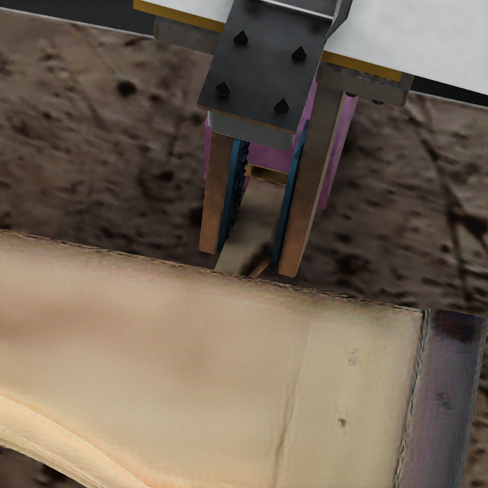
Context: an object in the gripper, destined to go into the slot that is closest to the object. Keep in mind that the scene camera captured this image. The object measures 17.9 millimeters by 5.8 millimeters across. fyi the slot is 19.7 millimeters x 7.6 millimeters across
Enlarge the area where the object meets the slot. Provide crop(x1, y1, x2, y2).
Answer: crop(160, 60, 390, 290)
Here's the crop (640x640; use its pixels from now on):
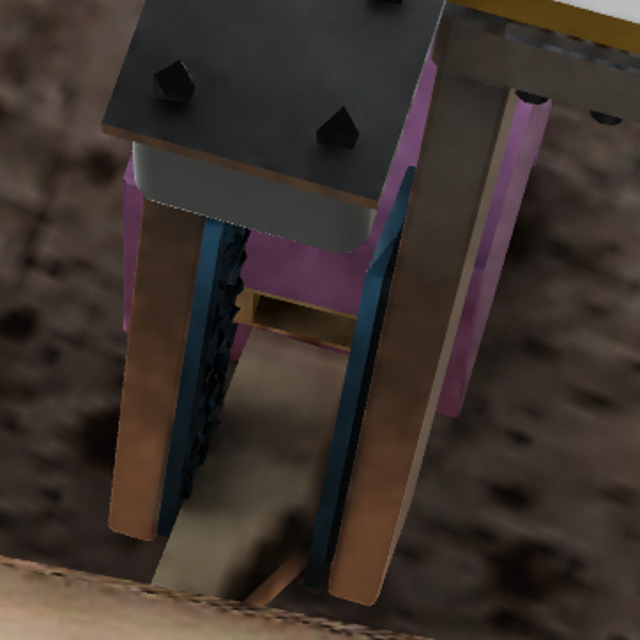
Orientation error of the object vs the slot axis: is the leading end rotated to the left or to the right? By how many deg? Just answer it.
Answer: right, 2.7°
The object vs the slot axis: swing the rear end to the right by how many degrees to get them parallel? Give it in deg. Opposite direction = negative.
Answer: 2.7
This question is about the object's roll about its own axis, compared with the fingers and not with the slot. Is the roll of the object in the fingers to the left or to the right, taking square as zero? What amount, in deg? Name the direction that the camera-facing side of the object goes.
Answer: right, 1.0°
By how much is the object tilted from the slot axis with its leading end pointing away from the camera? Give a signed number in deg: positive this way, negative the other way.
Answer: 17.0
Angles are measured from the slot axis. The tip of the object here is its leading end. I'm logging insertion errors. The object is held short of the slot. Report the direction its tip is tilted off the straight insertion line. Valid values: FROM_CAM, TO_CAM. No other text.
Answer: FROM_CAM
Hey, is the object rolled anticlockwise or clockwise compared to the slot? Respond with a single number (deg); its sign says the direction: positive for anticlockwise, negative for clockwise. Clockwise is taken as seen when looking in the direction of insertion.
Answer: -1.7
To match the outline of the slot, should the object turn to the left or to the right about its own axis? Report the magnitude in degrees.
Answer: left, 1.7°
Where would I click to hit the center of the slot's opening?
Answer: (326, 326)
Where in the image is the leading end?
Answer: (315, 362)
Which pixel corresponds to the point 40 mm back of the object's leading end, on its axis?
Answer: (231, 577)
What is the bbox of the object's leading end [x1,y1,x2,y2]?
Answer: [246, 326, 386, 398]
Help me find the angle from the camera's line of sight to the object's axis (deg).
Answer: 44.2°
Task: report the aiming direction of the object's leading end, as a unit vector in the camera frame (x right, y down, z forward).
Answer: [0.27, -0.68, 0.68]
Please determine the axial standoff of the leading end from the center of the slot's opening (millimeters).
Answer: 5 mm
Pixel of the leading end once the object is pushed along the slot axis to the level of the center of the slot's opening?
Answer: (326, 329)
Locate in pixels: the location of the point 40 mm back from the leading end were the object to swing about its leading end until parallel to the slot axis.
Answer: (230, 632)
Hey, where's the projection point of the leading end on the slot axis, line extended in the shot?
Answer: (315, 359)
